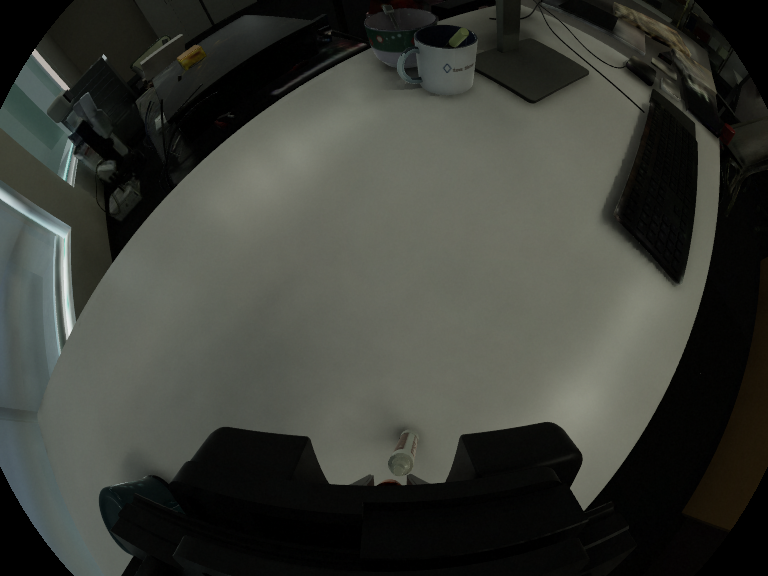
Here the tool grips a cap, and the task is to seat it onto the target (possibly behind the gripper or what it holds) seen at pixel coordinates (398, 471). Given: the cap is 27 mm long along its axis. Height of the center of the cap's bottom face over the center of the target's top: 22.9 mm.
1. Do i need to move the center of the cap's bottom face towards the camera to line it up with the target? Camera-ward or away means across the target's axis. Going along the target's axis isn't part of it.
Yes

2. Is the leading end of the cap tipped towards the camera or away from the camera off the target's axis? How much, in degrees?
Can't tell exactly from this view: probably between 7 deg towards and 25 deg away. I'd look again from closer, or from another side.
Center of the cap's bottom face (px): [390, 491]
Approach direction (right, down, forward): [0.11, 0.30, 0.95]
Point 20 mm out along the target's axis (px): [395, 481]
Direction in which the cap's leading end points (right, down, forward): [0.08, 0.46, 0.88]
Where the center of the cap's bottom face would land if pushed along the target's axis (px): [393, 478]
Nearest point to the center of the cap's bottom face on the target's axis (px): [395, 483]
